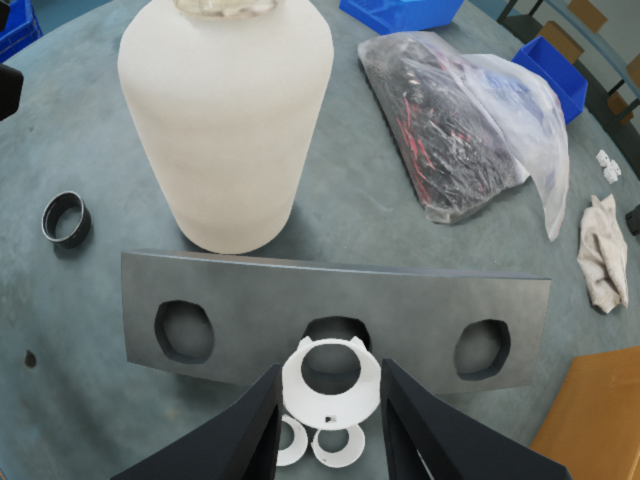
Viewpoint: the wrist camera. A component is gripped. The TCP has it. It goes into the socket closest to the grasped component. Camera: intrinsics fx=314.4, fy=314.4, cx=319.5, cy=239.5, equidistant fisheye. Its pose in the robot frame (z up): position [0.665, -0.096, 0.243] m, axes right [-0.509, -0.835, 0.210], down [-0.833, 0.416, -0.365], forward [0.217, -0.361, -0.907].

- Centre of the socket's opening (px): (335, 350)
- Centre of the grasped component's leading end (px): (330, 369)
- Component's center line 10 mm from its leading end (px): (331, 380)
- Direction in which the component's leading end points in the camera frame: [0.02, -0.01, 1.00]
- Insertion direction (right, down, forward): [0.03, -0.04, 1.00]
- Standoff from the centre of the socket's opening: 21.5 mm
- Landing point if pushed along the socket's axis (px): (330, 350)
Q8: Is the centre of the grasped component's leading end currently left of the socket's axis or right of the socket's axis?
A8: Left
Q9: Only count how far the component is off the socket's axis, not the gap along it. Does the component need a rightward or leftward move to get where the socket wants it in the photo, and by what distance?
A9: Rightward, 2.5 mm
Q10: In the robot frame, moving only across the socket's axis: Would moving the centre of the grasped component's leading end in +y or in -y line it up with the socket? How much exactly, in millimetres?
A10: 2.1 mm -y
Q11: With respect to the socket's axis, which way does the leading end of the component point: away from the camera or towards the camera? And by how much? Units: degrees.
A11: 1.5° away
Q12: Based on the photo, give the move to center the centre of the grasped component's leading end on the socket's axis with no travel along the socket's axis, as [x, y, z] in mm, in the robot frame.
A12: [-1.3, -2.1, 0.6]
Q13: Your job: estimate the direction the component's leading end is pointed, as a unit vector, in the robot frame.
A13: [0.21, -0.38, -0.90]
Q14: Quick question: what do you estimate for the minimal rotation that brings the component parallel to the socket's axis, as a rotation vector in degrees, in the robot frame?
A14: [-1, -1, 0]
